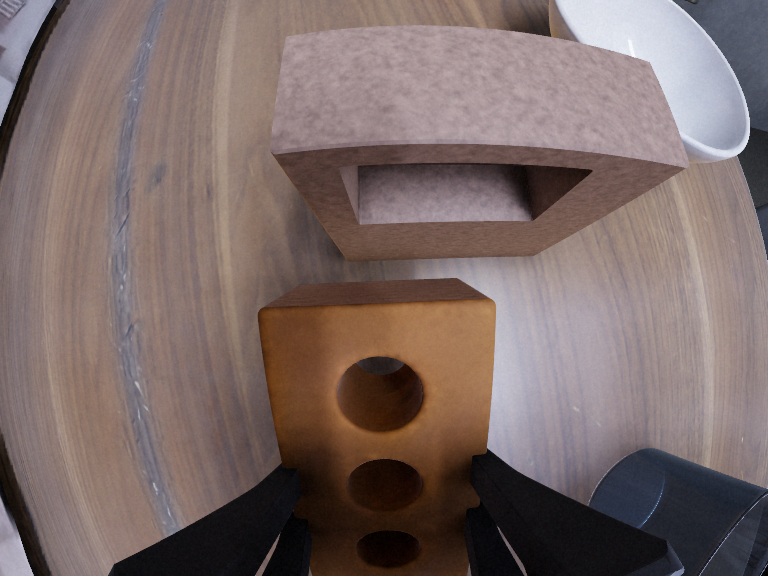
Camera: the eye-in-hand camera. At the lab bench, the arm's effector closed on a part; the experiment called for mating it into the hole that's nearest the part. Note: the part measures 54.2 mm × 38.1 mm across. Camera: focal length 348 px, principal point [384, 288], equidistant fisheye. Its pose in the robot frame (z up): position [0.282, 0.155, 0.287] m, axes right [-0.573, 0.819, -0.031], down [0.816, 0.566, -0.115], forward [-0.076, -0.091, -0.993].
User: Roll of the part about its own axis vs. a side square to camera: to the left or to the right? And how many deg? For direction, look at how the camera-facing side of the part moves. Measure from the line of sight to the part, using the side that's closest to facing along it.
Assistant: 1.5 degrees left
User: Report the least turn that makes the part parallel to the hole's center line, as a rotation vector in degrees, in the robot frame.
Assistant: [9, -12, 0]
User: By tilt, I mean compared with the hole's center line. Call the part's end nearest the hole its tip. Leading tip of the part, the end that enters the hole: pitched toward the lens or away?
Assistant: Toward the lens
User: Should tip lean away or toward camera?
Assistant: away
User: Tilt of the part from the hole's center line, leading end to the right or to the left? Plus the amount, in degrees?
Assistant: 1.2 degrees right
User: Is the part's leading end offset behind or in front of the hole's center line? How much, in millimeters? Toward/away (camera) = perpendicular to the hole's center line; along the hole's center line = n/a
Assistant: 7.5 mm behind
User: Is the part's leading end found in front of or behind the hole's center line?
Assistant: behind
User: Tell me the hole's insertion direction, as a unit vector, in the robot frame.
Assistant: [-0.80, -0.60, 0.00]
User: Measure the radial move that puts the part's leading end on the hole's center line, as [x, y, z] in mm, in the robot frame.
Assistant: [-13.6, 18.1, 9.3]
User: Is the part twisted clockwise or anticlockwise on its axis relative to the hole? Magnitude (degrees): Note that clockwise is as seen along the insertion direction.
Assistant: 1.4 degrees clockwise
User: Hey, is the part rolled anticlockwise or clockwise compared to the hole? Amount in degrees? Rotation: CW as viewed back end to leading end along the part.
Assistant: 1.4 degrees clockwise
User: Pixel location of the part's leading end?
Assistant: [376, 290]
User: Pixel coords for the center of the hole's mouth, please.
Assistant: [460, 198]
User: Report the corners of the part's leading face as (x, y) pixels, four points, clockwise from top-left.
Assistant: [255, 308], [296, 283], [460, 277], [497, 298]
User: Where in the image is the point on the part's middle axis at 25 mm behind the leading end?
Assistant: [380, 376]
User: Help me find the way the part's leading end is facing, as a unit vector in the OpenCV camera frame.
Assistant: [-0.04, -0.99, -0.15]
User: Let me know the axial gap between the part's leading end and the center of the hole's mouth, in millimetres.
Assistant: 21.8
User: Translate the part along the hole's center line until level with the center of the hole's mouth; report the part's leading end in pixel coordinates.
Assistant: [374, 212]
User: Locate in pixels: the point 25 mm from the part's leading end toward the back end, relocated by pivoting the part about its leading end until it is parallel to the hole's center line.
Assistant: [380, 383]
